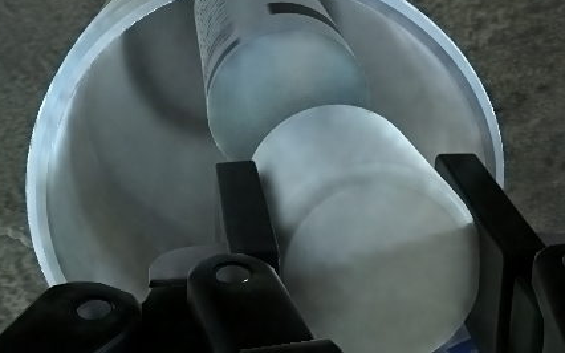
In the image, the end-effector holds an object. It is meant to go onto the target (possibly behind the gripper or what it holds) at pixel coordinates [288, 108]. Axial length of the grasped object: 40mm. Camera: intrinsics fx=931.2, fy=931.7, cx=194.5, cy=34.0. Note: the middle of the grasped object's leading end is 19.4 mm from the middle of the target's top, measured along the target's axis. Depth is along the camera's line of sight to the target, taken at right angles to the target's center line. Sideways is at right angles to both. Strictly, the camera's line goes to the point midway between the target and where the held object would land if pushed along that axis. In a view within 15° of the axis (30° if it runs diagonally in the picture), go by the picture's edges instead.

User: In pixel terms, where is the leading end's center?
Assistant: (332,190)
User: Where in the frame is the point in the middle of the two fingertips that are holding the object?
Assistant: (340,205)
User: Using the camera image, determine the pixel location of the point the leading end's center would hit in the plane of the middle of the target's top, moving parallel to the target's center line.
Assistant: (316,148)
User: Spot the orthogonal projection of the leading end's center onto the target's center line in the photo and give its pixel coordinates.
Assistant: (301,146)
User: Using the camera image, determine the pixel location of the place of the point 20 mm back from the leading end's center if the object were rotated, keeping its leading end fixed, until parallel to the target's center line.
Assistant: (351,242)
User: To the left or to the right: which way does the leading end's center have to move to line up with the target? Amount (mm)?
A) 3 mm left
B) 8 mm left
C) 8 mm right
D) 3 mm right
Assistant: A
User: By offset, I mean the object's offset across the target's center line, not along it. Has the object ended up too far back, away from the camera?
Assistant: Yes
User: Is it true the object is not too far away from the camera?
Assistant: No
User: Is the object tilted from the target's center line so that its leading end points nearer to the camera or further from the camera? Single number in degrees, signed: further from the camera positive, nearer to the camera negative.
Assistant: 8.1
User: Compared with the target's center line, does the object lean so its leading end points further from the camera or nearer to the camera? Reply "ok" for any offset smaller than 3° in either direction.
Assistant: Further
